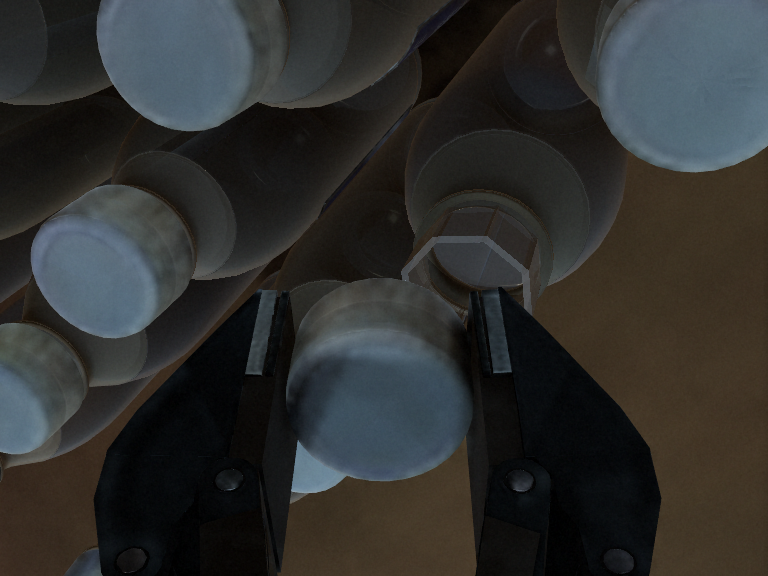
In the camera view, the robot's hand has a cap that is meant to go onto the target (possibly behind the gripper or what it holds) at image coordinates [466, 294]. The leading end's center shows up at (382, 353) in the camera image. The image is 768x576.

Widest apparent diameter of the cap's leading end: 176 px
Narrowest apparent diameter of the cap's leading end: 147 px
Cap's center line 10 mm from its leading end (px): (380, 385)
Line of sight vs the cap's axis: 33 degrees
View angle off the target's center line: 31 degrees
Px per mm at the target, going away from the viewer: 4.4
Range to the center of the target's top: 15.6 cm
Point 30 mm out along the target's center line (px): (431, 382)
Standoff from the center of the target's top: 16.8 mm
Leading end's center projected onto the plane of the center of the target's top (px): (405, 308)
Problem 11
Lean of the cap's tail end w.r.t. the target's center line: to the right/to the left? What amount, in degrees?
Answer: 14 degrees right
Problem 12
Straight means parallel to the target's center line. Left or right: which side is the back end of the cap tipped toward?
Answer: Right
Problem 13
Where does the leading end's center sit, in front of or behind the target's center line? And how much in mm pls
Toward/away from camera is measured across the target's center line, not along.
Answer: 8.9 mm behind
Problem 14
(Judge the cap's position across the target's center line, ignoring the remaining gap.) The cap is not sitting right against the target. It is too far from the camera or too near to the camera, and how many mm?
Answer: Too far from the camera, by 8.9 mm.
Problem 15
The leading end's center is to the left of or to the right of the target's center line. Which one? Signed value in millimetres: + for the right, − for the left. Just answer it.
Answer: -9.7
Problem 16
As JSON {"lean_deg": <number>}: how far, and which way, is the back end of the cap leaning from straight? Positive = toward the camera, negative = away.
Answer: {"lean_deg": 6}
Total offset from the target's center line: 13.2 mm
